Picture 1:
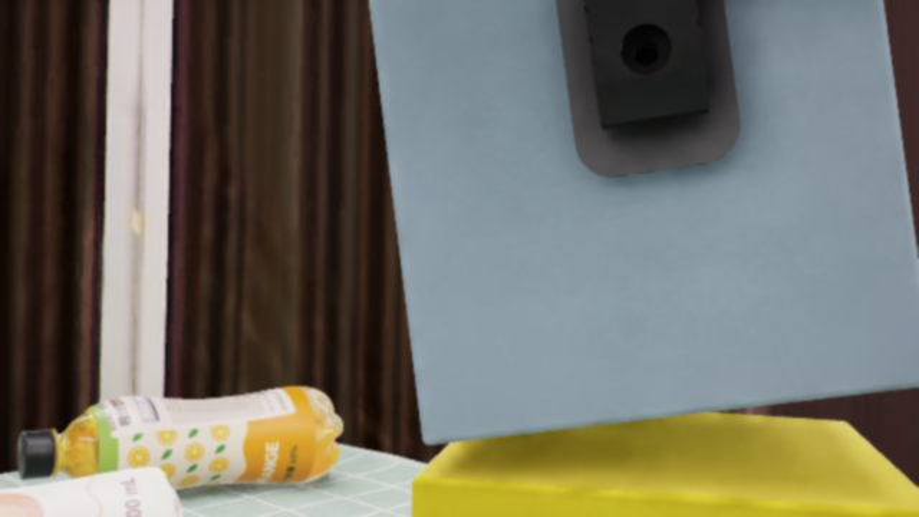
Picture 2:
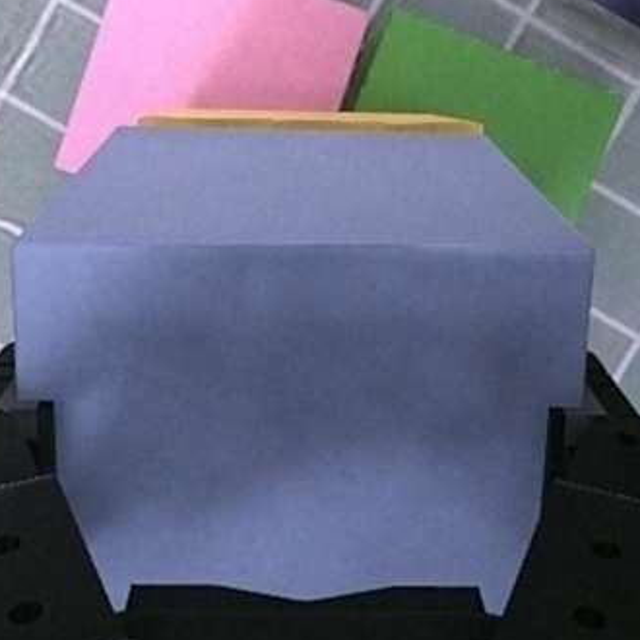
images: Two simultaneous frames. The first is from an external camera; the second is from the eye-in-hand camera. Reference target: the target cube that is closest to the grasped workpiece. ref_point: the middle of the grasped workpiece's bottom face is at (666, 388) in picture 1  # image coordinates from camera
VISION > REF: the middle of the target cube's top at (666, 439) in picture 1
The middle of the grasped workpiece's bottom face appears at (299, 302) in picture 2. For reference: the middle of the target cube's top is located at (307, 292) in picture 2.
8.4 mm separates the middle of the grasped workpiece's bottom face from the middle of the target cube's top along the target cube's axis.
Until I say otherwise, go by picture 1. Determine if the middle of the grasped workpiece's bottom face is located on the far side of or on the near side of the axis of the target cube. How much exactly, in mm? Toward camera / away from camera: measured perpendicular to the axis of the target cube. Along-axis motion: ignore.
far side, 1.7 mm

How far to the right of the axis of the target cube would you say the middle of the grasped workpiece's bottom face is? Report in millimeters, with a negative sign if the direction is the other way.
-0.2

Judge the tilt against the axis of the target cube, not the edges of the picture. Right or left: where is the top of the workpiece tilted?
left

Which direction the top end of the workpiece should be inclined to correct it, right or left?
It should be inclined to the right.

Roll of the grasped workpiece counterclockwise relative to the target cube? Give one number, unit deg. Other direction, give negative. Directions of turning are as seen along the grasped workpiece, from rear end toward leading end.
0

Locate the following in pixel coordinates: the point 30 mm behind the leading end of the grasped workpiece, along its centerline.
(642, 215)

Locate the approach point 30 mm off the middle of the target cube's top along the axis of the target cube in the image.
(672, 262)

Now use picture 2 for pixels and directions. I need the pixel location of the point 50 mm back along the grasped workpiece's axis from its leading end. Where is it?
(299, 431)

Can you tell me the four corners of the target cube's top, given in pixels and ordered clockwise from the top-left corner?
(134, 116), (483, 121), (474, 463), (133, 460)

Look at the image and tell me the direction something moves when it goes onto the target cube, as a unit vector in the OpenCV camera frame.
[-0.02, -0.06, 1.00]

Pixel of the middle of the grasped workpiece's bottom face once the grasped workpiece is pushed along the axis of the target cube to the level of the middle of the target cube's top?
(299, 293)

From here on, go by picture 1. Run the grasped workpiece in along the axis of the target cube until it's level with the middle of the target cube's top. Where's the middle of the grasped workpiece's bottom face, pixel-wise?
(665, 437)
